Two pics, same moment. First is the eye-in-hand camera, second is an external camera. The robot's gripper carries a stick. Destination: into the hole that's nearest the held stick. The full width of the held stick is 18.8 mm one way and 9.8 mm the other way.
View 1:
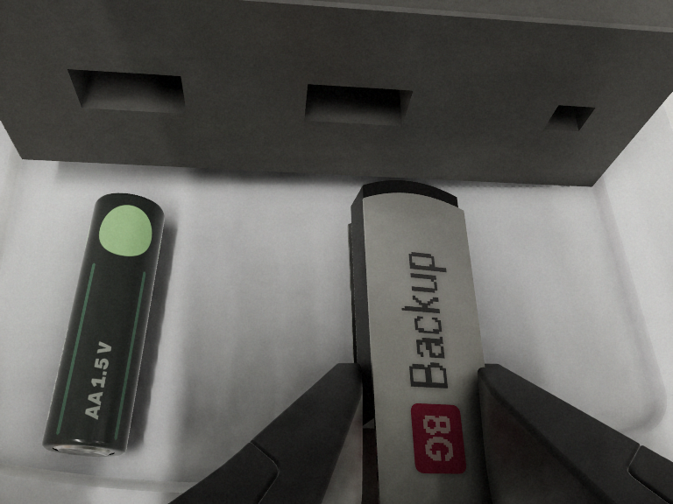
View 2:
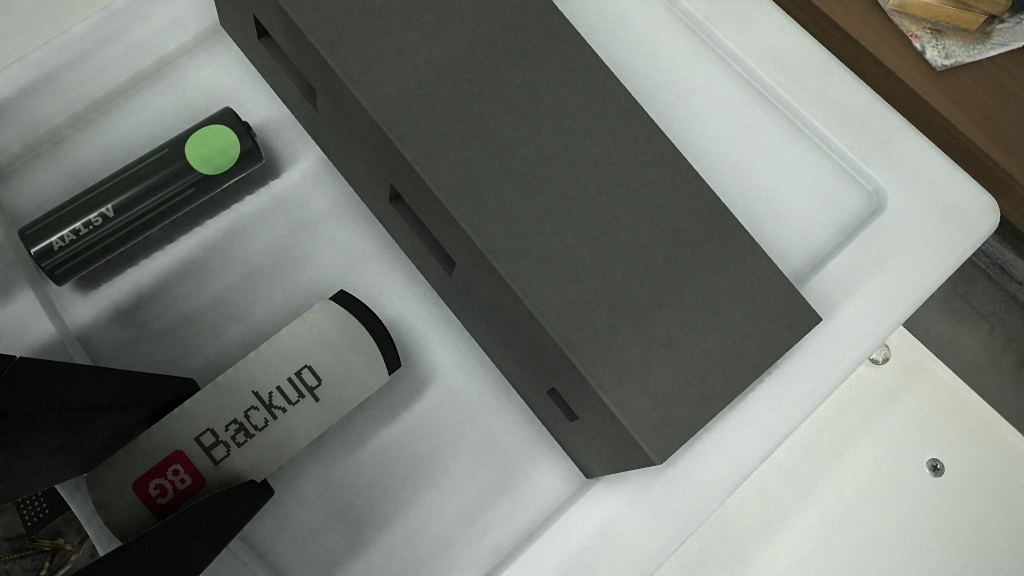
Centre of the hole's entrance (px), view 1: [357, 106]
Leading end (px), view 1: [402, 191]
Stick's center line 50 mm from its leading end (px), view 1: [427, 475]
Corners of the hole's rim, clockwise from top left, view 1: [307, 84], [413, 90], [402, 126], [303, 120]
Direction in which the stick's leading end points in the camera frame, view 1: [-0.03, -0.89, 0.46]
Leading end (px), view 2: [378, 322]
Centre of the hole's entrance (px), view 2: [421, 231]
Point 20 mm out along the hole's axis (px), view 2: [335, 293]
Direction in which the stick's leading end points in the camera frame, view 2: [0.75, -0.60, 0.29]
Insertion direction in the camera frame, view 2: [0.76, -0.59, 0.28]
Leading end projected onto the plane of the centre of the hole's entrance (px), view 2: [447, 270]
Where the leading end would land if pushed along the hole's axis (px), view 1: [397, 120]
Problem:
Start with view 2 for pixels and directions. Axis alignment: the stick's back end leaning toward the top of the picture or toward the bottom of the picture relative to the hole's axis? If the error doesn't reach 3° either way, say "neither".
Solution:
neither
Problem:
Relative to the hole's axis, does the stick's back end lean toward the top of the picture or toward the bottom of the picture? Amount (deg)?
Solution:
Down, 1°
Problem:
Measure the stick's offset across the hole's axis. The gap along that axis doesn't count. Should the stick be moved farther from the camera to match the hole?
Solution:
No
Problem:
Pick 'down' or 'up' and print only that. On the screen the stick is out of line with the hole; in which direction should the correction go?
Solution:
up
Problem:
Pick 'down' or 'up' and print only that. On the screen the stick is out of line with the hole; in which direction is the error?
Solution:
down
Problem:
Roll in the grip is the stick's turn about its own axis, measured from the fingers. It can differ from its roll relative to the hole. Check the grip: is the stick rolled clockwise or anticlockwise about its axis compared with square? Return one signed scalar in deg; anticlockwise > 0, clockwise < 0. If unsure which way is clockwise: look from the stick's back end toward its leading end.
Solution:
-17
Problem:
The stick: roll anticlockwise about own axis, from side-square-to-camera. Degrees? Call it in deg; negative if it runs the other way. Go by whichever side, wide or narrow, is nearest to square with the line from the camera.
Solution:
-1
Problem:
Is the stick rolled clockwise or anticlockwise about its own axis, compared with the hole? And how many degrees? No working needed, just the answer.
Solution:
Clockwise, 10°
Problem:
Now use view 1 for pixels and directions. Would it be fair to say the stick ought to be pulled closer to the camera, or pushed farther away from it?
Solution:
pulled
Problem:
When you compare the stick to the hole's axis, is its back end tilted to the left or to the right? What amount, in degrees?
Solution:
Right, 1°
